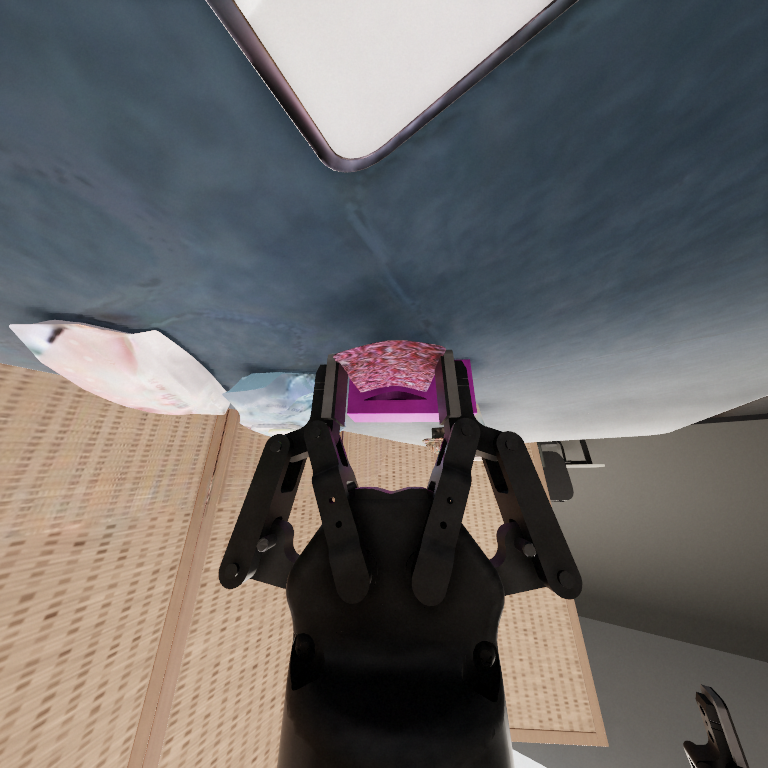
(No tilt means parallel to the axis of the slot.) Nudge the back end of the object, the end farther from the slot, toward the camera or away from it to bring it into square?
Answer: Away from it
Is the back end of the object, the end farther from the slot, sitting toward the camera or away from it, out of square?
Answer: Toward the camera
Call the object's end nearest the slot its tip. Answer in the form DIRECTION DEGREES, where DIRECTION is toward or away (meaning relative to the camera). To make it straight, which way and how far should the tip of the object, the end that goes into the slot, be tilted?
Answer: toward 6
